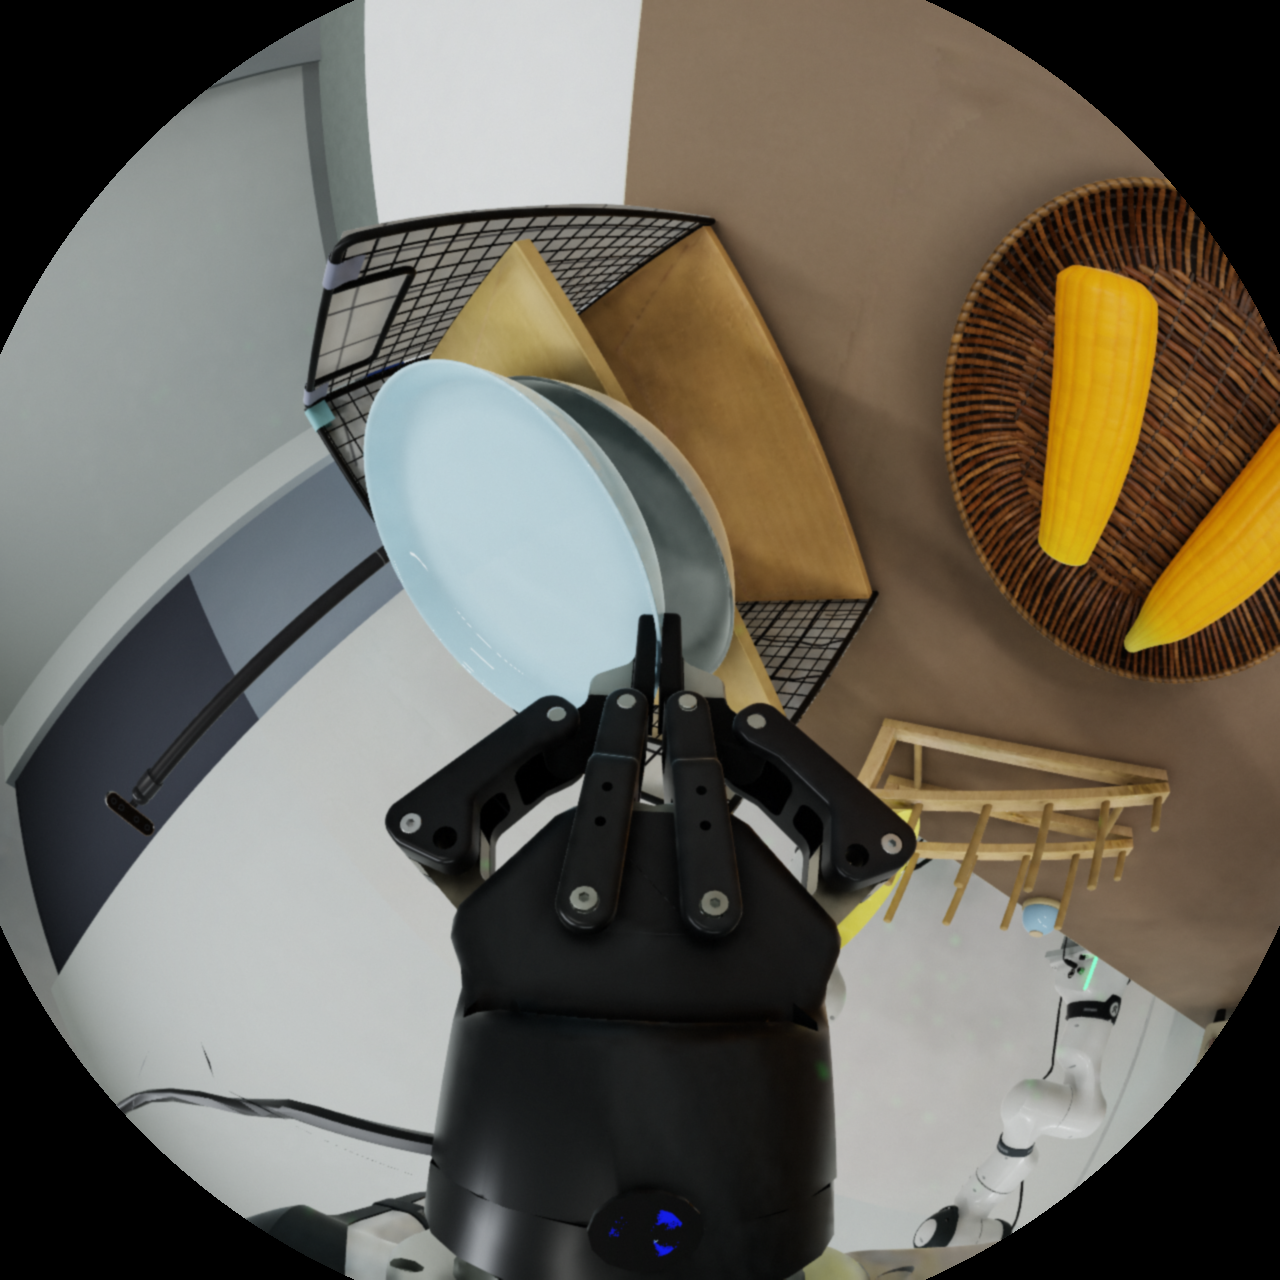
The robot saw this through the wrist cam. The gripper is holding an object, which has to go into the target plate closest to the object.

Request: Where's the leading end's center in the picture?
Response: (514,549)
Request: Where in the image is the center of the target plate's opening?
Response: (570,552)
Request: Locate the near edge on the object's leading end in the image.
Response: (616,464)
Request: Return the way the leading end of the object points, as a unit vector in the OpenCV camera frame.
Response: [0.56, -0.57, 0.60]
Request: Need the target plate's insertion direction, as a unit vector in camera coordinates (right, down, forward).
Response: [0.60, -0.64, 0.48]
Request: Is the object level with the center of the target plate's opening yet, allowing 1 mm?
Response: no
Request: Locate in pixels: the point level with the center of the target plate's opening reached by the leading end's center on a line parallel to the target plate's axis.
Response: (556,518)
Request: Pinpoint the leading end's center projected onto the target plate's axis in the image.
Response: (531,584)
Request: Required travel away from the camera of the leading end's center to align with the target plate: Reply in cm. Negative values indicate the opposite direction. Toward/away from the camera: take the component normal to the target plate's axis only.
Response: 0.98
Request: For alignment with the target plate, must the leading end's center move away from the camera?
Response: yes
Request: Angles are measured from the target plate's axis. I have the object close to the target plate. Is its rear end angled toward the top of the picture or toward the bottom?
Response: Top
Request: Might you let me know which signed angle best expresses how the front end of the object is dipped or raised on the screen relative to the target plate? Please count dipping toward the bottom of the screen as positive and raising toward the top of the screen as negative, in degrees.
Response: +3.3°
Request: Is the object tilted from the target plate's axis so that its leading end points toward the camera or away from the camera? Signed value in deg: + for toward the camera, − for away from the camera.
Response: -7.6
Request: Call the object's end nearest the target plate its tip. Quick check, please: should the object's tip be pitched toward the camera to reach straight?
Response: Yes
